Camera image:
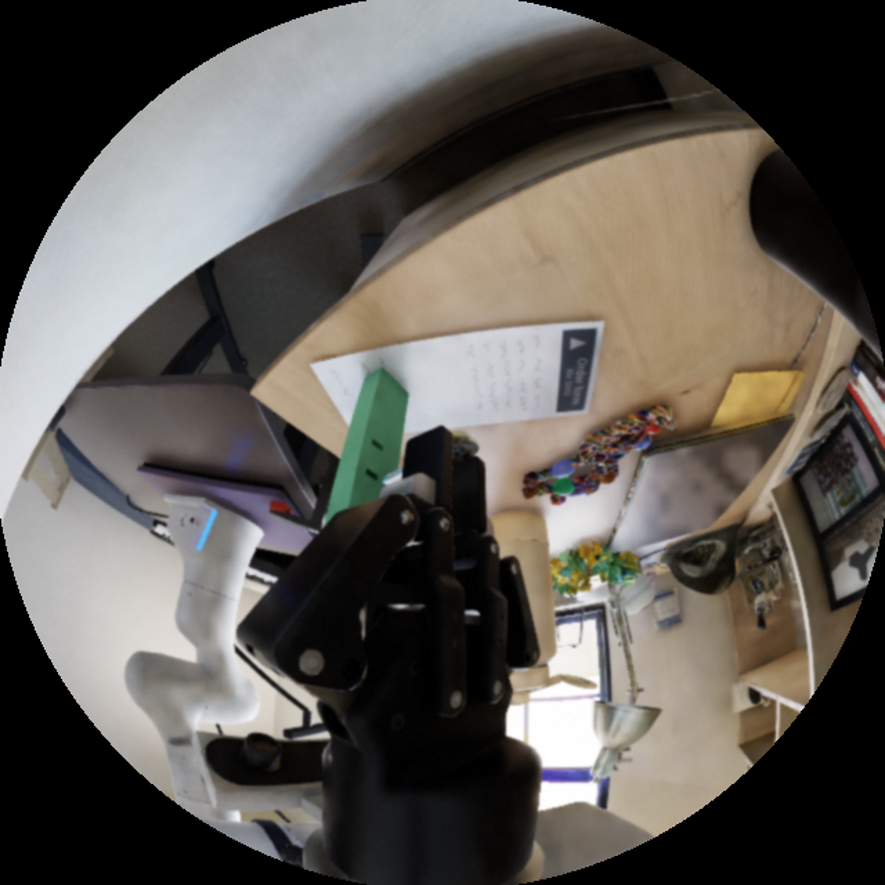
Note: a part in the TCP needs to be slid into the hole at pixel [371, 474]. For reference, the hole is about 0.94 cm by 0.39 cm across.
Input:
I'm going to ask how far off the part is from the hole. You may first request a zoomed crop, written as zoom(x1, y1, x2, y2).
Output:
zoom(300, 450, 440, 590)
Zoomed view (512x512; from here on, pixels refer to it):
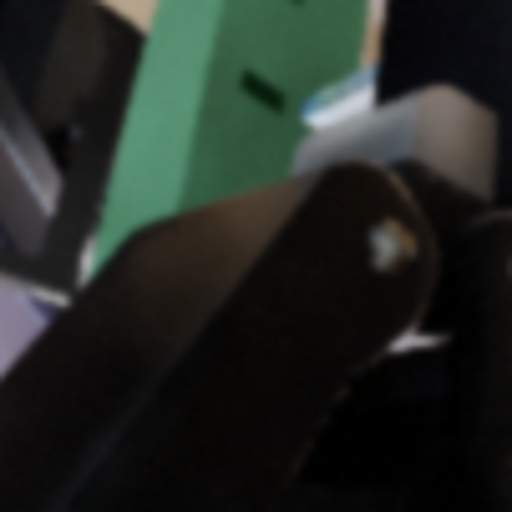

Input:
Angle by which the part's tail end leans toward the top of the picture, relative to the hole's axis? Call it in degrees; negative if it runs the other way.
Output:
6

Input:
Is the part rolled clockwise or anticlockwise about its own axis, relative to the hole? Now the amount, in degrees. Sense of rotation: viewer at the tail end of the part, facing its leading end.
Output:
Can't tell exactly from this view: somewhere between 3° anticlockwise and 36° anticlockwise. I'd look again from closer, or from another side.
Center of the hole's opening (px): [263, 91]
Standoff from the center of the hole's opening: 1.3 cm
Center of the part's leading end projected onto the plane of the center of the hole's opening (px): [257, 140]

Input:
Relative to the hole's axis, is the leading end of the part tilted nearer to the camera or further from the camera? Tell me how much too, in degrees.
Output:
Unclear from this view: somewhere between 15° nearer and 14° further. I'd look again from closer, or from another side.

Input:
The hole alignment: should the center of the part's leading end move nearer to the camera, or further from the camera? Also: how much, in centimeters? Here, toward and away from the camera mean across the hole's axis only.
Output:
0.5 cm further

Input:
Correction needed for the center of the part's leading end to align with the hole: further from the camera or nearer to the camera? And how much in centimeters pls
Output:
0.5 cm further

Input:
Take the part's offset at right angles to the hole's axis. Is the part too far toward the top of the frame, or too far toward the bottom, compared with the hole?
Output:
Too far toward the bottom
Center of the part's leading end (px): [321, 118]
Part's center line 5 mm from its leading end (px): [345, 106]
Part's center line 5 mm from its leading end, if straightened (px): [346, 110]
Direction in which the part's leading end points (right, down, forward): [-0.80, 0.42, 0.43]
